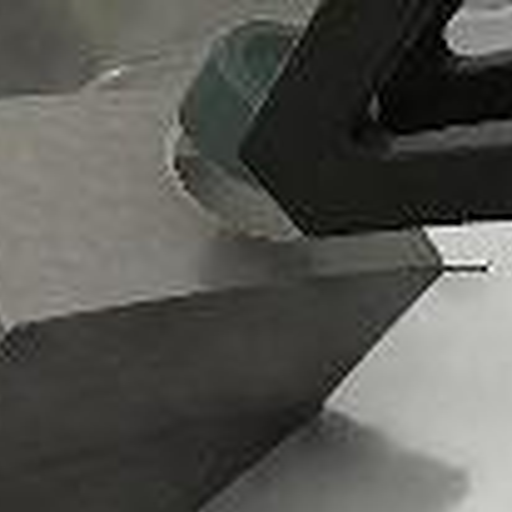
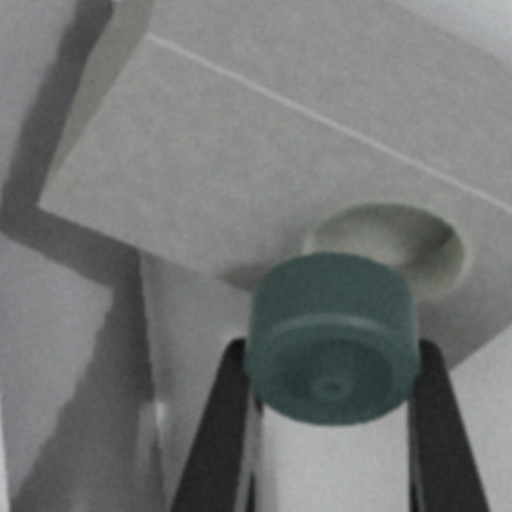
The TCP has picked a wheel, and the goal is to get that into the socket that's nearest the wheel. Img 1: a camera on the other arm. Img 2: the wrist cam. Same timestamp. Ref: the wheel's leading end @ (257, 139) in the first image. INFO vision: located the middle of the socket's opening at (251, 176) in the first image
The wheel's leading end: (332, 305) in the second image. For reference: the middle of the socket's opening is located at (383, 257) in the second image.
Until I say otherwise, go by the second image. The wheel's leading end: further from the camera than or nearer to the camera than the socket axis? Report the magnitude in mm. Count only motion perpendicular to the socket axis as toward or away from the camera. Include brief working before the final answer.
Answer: The second image: leading end at (332, 305), socket at (383, 257)
The first image: leading end at (257, 139), socket at (251, 176)
Let g be the gap along the axis, d the offset away from the second image's camera, and s the offset to the right in the second image
s ≈ -6.6 mm
In the second image it looks 6.1 mm out along the axis: 0.78 g + 0.63 d + 0.02 s = 6.1
In the first image it looks -2.2 mm across the axis (right is positive): 1.0 d + 0.07 s = -2.2
Solving: g = 9.4 mm, d = -1.7 mm
=> Nearer, 1.7 mm
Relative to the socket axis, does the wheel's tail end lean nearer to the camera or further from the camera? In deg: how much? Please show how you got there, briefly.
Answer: Leading end at (332, 305)
10 mm back along its center line: (331, 370)
If it were straight, that would be at (330, 374)
The difference has a component of 3.6 px nearer to the camera
At about 4.69 px/mm, that's 3.6 / 4.69 = 0.8 mm
Its tail end leans asin(0.8 / 10) = 5° that way, so its leading end points further from the camera
=> Nearer, 5 degrees
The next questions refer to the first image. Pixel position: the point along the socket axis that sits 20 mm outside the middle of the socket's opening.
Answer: (338, 66)
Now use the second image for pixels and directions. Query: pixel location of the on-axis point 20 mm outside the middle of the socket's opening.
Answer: (385, 388)
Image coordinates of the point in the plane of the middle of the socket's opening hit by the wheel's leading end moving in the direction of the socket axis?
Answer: (334, 248)
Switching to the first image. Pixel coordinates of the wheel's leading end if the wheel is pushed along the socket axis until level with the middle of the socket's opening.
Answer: (218, 191)
